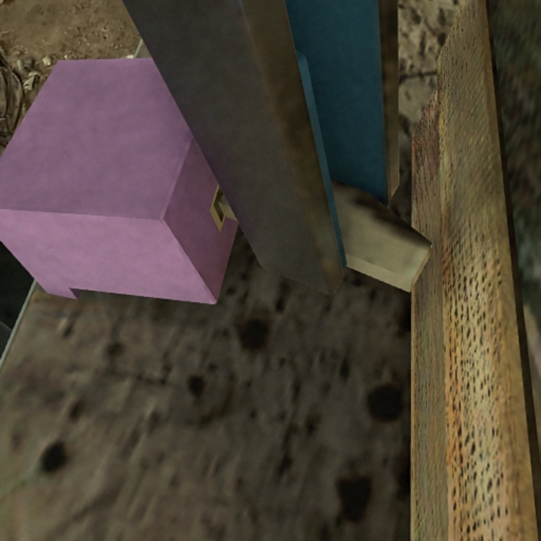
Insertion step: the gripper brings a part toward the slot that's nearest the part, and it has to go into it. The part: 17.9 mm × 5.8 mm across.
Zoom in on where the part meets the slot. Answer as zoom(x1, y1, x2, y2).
zoom(170, 90, 480, 400)
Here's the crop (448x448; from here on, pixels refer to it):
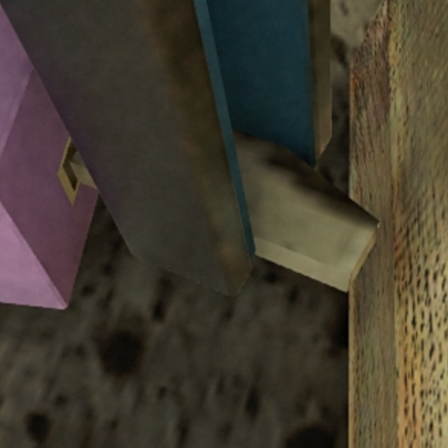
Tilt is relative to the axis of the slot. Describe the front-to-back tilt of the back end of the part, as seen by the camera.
Leaning toward the camera
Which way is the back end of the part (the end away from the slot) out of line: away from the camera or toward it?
Toward it
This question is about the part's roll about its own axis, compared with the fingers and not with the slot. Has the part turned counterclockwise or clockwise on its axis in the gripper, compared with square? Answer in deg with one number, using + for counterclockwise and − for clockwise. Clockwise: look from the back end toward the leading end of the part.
1
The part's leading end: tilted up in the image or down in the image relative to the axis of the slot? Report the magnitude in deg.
up, 16 degrees
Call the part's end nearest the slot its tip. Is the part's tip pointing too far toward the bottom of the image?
No
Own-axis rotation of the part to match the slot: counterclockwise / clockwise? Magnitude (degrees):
0 degrees
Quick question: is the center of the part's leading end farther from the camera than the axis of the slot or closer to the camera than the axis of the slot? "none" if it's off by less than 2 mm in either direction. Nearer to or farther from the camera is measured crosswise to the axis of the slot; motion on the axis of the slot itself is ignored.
none
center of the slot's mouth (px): (82, 134)
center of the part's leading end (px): (101, 134)
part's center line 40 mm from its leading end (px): (314, 215)
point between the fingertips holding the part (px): (232, 192)
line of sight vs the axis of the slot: 70 degrees
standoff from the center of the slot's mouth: 4 mm
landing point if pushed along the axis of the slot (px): (82, 133)
